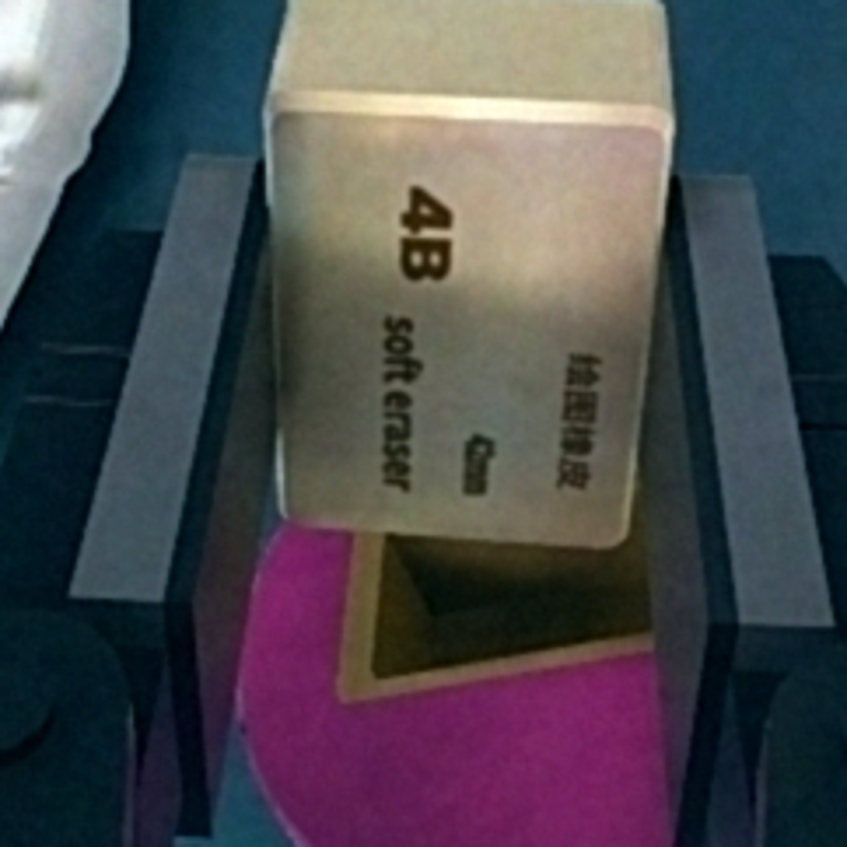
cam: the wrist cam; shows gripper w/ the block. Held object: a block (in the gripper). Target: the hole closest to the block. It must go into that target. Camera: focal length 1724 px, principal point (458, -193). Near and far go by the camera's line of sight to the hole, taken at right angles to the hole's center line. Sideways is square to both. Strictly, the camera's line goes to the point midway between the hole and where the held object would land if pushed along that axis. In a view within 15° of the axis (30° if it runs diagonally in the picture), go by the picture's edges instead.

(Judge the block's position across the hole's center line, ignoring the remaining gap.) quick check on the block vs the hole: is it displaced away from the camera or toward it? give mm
toward the camera, 4 mm
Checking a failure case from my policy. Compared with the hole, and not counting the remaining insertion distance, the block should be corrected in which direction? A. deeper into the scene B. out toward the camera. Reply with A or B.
A
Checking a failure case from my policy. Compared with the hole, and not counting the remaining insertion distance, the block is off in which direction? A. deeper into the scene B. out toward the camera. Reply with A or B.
B
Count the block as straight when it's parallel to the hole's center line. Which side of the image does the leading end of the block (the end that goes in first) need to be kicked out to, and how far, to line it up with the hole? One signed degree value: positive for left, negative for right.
-18°
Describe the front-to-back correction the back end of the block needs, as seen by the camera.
Leaning away from the camera
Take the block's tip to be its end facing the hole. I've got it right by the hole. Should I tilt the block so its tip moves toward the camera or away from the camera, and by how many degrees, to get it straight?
Tip toward the camera, 9°
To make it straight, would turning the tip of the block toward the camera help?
Yes
